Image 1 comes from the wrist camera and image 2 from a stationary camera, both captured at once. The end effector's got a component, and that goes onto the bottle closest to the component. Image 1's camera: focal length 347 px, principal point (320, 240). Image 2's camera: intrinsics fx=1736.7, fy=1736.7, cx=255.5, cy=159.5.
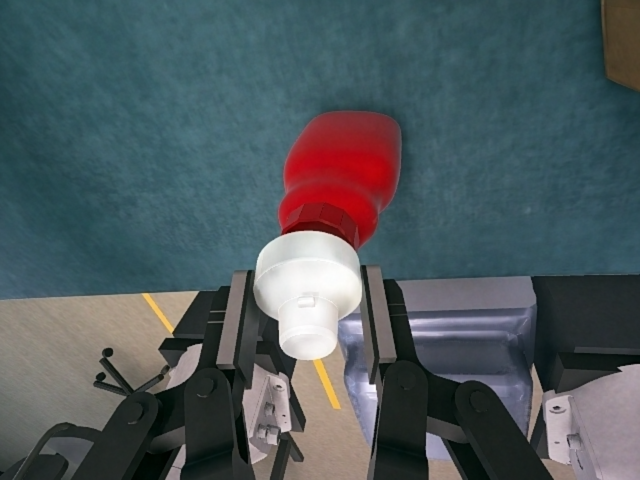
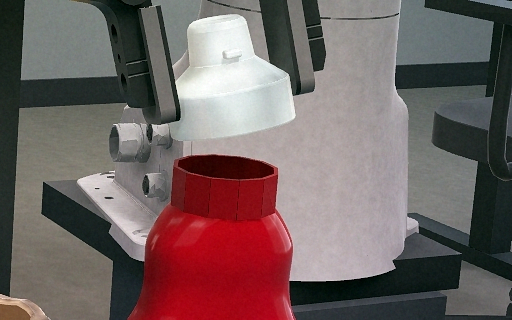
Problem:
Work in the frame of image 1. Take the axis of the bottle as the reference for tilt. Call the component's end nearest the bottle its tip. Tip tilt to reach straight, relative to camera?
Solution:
4.2° away from the camera.
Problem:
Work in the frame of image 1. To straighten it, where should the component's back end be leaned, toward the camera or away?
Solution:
It should be leaned toward the camera.
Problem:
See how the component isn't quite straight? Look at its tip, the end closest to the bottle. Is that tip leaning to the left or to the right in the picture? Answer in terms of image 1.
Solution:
Left
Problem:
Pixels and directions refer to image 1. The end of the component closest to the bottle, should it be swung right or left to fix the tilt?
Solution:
It should be swung right.
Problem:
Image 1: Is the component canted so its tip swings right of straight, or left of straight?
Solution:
Left
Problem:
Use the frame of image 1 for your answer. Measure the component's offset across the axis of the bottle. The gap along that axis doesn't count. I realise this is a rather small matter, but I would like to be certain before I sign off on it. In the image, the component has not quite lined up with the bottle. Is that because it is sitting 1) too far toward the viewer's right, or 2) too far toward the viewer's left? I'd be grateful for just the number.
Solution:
2
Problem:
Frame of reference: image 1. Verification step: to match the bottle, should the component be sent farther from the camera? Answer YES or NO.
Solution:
YES
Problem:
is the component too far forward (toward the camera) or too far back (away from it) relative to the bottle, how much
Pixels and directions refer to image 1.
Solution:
too far forward, 2.7 mm
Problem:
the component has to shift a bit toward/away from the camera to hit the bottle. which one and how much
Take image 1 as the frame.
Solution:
away, 2.7 mm
